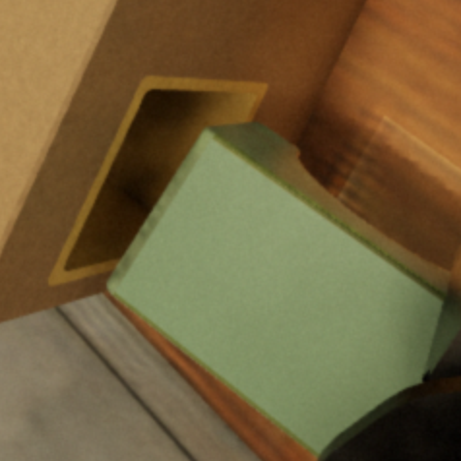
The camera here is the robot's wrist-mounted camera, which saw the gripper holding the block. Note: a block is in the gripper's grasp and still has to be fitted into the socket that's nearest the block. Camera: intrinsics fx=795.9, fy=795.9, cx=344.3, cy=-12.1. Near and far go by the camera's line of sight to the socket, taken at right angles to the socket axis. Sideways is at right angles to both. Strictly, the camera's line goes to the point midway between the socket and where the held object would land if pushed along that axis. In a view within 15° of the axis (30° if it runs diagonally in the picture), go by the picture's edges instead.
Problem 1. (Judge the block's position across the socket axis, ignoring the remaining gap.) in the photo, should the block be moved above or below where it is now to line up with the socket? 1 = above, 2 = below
1
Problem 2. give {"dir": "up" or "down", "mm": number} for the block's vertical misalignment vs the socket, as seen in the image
{"dir": "down", "mm": 0.9}
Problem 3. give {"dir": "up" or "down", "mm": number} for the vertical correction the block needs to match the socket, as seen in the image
{"dir": "up", "mm": 0.9}
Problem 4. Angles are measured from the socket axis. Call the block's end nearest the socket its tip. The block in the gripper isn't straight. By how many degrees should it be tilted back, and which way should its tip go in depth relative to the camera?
14°, tip away from the camera
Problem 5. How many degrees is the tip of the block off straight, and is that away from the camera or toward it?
14°, toward the camera
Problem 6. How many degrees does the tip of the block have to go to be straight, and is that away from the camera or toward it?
14°, away from the camera
